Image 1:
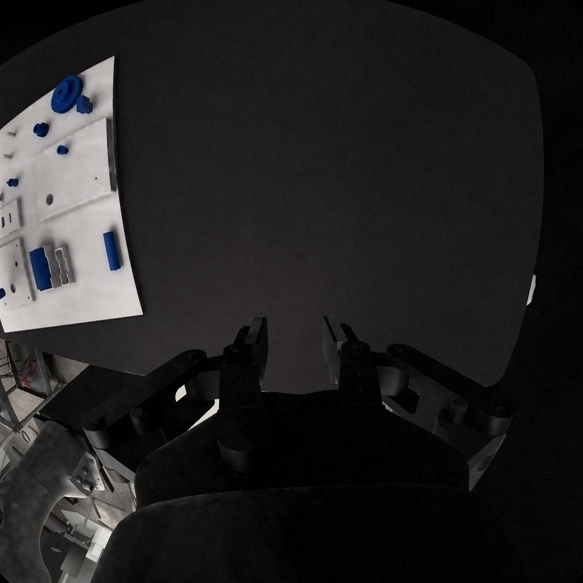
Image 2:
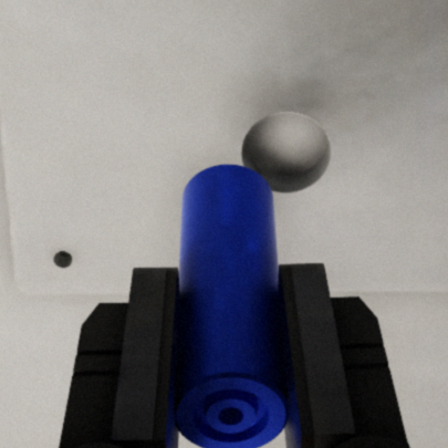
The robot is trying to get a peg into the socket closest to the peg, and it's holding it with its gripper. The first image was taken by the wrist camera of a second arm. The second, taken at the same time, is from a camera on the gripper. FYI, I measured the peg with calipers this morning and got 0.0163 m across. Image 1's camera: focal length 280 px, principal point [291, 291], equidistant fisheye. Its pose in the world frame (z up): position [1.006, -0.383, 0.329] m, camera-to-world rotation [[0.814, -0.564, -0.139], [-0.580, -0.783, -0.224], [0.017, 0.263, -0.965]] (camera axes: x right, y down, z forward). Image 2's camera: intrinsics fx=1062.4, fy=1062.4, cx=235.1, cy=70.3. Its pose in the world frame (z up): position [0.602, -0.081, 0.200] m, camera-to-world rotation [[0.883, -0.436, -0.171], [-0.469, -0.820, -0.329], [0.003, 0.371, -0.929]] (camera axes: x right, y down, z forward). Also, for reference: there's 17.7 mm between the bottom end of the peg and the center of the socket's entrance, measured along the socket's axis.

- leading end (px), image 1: [3, 292]
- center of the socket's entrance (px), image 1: [12, 288]
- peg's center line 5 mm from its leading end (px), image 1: [1, 293]
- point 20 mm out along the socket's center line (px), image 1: [4, 291]
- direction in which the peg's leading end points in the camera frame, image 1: [-0.05, -0.41, 0.91]
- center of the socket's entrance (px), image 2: [286, 153]
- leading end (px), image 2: [227, 199]
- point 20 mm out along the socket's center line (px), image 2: [291, 203]
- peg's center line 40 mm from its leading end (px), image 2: [230, 369]
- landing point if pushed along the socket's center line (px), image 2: [228, 155]
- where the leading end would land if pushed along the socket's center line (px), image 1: [10, 289]
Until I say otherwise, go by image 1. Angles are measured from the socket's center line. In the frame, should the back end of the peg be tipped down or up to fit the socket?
up
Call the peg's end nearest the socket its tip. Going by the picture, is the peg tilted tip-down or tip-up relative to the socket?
tip-up
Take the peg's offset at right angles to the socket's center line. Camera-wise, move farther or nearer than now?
Nearer
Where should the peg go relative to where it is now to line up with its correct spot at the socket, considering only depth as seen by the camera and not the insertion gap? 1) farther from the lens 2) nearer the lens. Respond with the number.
2
